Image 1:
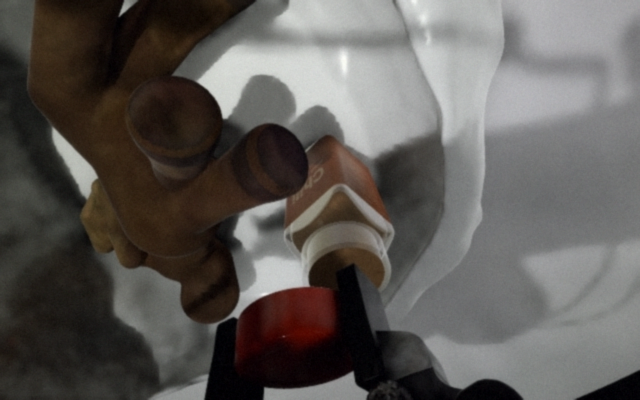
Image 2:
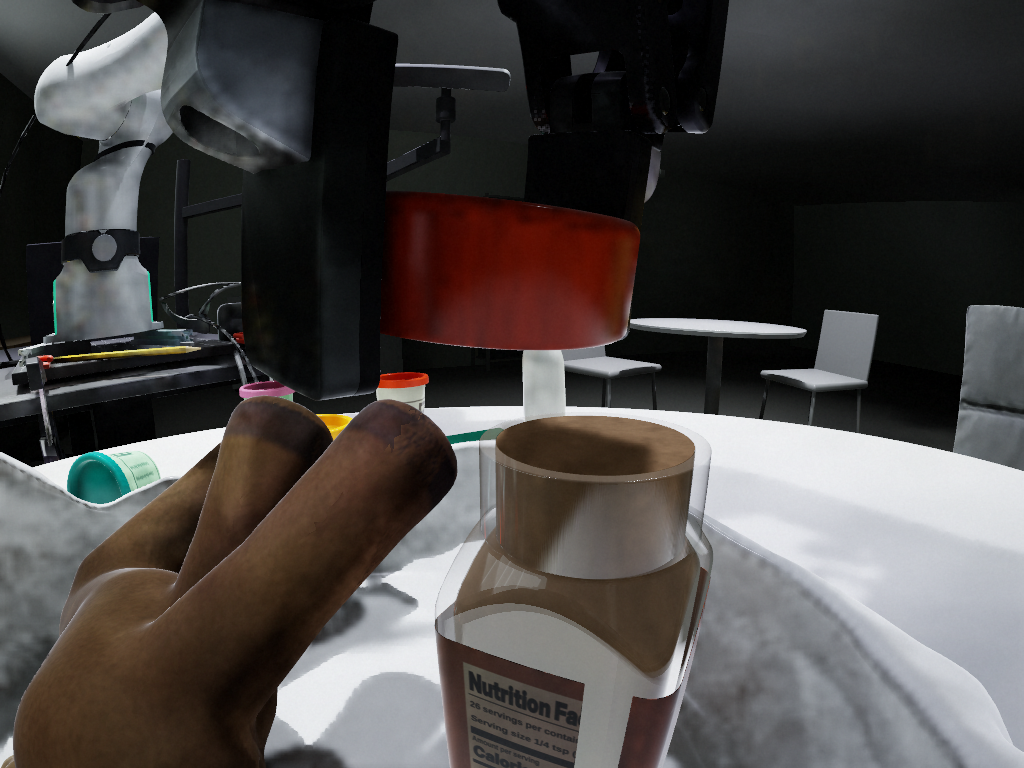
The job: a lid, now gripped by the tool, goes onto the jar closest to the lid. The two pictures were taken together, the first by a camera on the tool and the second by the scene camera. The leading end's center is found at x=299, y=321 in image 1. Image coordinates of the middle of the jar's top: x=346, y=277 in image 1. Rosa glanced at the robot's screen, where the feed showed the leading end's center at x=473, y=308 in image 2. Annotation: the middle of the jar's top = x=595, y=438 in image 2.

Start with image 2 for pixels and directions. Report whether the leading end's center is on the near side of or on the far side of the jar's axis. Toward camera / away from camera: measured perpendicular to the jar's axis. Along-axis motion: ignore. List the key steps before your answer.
Image 2: leading end at x=473, y=308, jar at x=595, y=438
Image 1: leading end at x=299, y=321, jar at x=346, y=277
Let g be the gap along the axis, d the offset away from image 2's camera, and s the offset to the right in image 2
s ≈ -18.7 mm
In image 2 it looks 17.7 mm out along the axis: 0.96 g + 0.28 d + 0.03 s = 17.7
In image 1 it looks 12.7 mm out along the axis: 0.72 g - 0.6 d + 0.34 s = 12.7
Solving: g = 21.0 mm, d = -6.6 mm
So: near side
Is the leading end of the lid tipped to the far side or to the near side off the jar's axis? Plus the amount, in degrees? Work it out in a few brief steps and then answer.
Leading end at x=473, y=308
10 mm back along its center line: x=480, y=239
If it were straight, that would be at x=473, y=239
The difference has a component of 1.5 px to the near side
At about 1.1 px/mm, that's 1.5 / 1.1 = 1.4 mm
Its tail end leans asin(1.4 / 10) = 8° that way, so its leading end points to the far side
So: far side, 8 deg
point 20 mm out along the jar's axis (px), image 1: x=353, y=317
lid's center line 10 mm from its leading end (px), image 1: x=301, y=349
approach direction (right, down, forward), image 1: [-0.05, -0.53, 0.85]
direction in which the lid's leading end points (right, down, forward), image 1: [-0.12, -0.66, 0.74]
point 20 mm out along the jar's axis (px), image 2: x=599, y=314
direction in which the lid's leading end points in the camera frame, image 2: [-0.12, 0.94, 0.32]
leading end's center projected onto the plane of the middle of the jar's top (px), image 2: x=475, y=449
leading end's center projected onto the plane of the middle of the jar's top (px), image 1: x=299, y=278
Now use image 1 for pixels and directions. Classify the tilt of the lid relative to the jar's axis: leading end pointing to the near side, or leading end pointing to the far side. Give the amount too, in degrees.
near side, 10 deg
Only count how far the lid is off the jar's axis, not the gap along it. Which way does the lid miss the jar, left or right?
left
